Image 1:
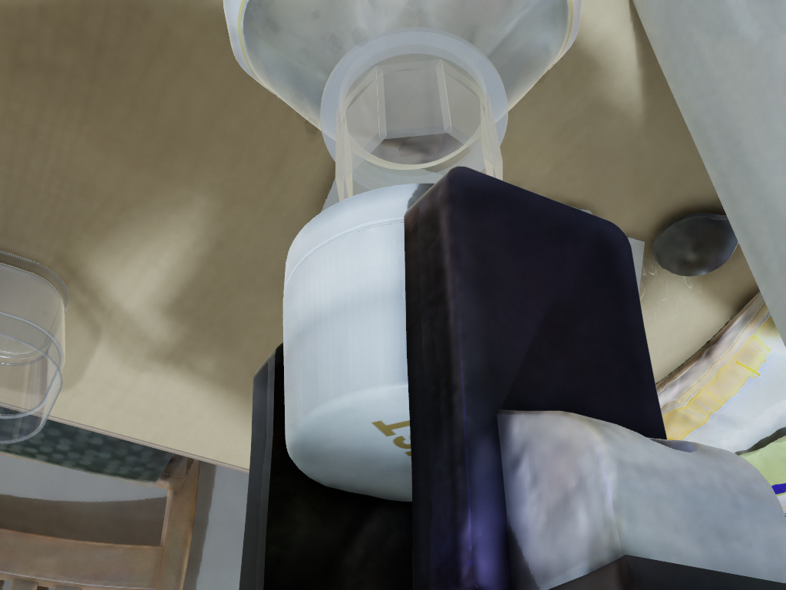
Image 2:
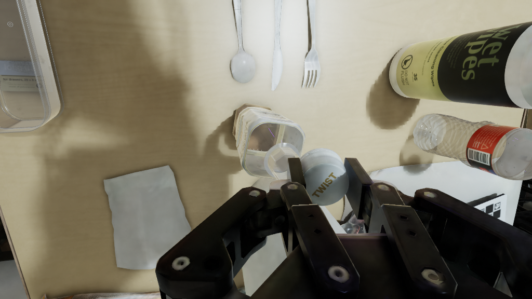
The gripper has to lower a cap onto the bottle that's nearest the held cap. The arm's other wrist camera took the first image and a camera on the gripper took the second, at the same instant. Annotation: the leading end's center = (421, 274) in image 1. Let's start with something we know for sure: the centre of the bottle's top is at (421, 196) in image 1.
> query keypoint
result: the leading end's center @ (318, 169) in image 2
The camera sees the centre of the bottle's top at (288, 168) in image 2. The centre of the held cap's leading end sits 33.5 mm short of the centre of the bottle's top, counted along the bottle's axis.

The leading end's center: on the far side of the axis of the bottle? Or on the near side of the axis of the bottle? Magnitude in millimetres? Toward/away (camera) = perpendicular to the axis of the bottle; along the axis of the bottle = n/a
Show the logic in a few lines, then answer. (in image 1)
Image 1: leading end at (421, 274), bottle at (421, 196)
Image 2: leading end at (318, 169), bottle at (288, 168)
Let g be the gap along the axis, d the offset away from image 1's camera, and s the offset to the right in image 1
s ≈ -1.0 mm
In image 1 it looks 8.7 mm out along the axis: 0.62 g + 0.78 d = 8.7
In image 2 it looks 15.6 mm across the axis (right is positive): -1.0 d - 0.01 s = 15.6
Solving: g = 33.6 mm, d = -15.6 mm
=> Near side, 15.6 mm

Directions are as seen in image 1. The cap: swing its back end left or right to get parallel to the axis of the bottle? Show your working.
Leading end at (421, 274)
10 mm back along its center line: (425, 351)
If it were straight, that would be at (426, 339)
The difference has a component of 2.9 px left
At about 9.4 px/mm, that's 2.9 / 9.4 = 0.3 mm
Its back end leans asin(0.3 / 10) = 2° that way, so its leading end points right
=> Right

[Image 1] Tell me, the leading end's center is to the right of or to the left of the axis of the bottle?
Left

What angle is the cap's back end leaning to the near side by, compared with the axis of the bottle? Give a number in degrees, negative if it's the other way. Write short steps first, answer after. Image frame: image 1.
If it were straight, the cap would be seen about 43° from end-on
It's seen about 56° from end-on
Its back end leans 56 - 43 = 13° to the far side, so its leading end points to the near side
=> -13
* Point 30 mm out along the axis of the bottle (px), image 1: (436, 343)
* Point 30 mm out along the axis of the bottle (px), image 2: (299, 182)
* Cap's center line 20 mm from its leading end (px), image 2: (324, 184)
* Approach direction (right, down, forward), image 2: [-0.17, -0.26, 0.95]
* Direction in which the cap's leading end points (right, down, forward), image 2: [0.02, -0.36, 0.93]
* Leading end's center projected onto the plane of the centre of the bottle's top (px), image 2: (303, 155)
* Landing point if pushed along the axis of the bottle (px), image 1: (406, 109)

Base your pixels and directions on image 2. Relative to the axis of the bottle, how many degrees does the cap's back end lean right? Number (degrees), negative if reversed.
-11

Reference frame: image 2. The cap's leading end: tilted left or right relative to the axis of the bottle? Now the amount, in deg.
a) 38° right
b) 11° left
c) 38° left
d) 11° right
d
